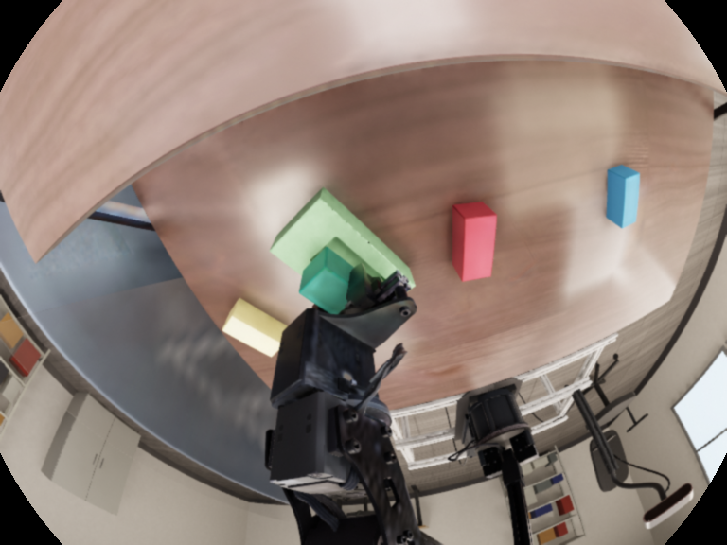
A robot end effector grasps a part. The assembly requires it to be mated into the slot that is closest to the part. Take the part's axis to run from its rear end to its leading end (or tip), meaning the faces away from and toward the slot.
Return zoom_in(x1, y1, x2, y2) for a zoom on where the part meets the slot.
zoom_in(280, 200, 430, 350)
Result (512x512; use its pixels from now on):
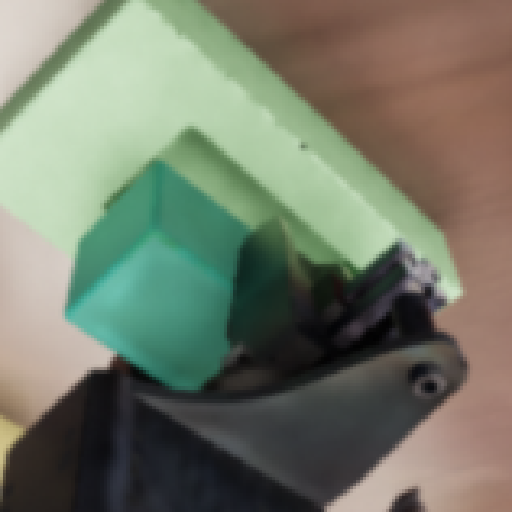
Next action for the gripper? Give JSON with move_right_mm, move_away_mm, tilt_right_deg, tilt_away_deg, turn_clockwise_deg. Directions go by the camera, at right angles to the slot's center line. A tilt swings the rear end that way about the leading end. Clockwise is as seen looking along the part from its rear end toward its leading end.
{"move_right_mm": 5.3, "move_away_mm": -2.7, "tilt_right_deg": -1, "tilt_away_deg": 1, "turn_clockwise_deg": 2}
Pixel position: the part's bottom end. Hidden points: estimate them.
(219, 275)
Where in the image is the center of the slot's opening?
(241, 247)
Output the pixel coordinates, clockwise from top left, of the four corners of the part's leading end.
(158, 155), (355, 306), (271, 376), (75, 241)
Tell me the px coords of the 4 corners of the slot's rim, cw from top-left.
(99, 207), (190, 123), (375, 284), (285, 352)
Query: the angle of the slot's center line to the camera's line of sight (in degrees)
34°
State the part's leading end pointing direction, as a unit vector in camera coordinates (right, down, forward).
[-0.07, -0.55, 0.83]
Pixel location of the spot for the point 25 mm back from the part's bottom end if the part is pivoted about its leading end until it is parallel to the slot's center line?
(218, 344)
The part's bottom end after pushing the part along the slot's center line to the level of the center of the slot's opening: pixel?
(219, 256)
